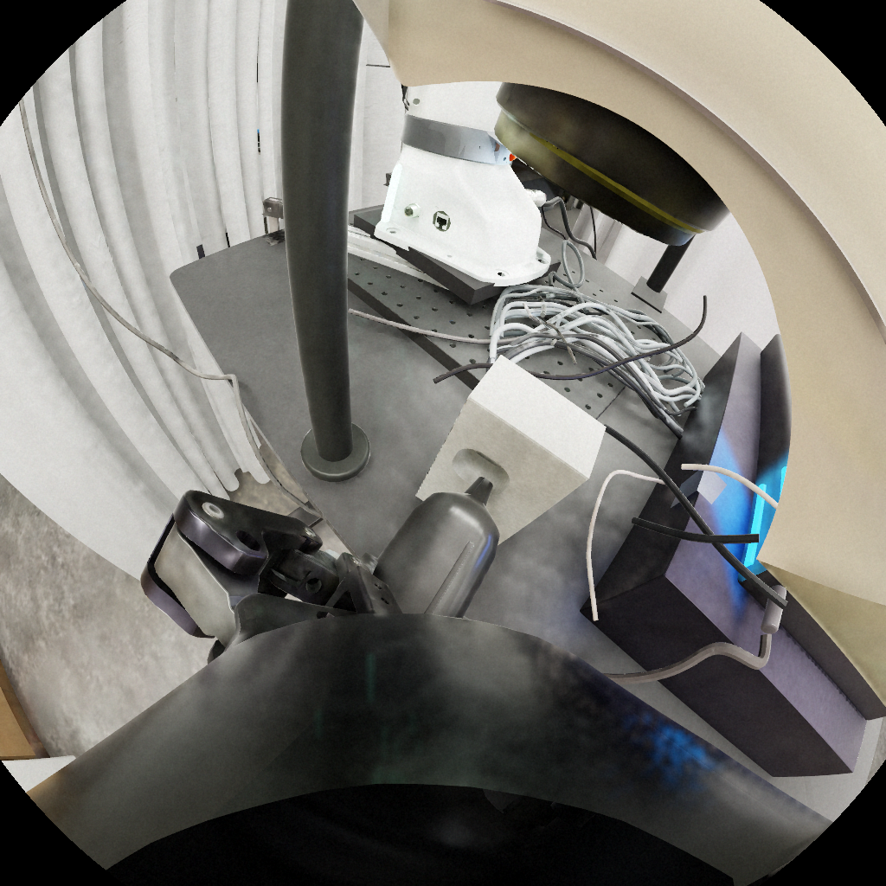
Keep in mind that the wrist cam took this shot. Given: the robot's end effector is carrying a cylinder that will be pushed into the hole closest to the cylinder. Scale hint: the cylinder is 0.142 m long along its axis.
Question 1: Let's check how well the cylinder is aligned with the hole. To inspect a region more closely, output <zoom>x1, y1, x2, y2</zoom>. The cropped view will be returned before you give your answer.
<zoom>340, 390, 600, 650</zoom>
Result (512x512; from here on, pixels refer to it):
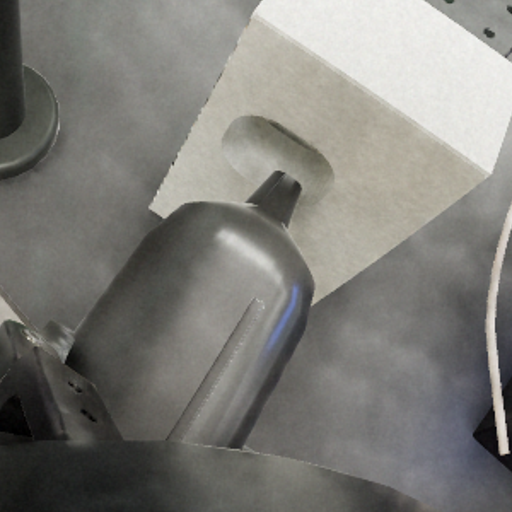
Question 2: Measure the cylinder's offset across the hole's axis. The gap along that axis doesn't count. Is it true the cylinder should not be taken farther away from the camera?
Yes
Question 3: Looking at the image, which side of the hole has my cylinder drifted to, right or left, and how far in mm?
Right, 5 mm
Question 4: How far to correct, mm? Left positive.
5 mm
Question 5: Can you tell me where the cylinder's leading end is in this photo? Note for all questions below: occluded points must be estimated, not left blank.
(285, 183)
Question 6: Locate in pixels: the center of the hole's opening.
(276, 162)
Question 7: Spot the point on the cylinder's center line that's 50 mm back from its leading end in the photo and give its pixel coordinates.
(191, 334)
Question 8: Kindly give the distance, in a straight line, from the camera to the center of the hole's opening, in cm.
20.1 cm
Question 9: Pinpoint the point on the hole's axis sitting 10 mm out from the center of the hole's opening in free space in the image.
(259, 189)
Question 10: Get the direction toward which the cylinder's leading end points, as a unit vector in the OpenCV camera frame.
[0.50, -0.67, 0.55]
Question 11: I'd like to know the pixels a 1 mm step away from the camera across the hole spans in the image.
2.1
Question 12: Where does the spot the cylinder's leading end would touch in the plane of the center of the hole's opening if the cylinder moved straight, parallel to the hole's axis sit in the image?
(289, 176)
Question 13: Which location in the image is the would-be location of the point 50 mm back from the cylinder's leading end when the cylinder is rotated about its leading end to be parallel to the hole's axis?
(192, 333)
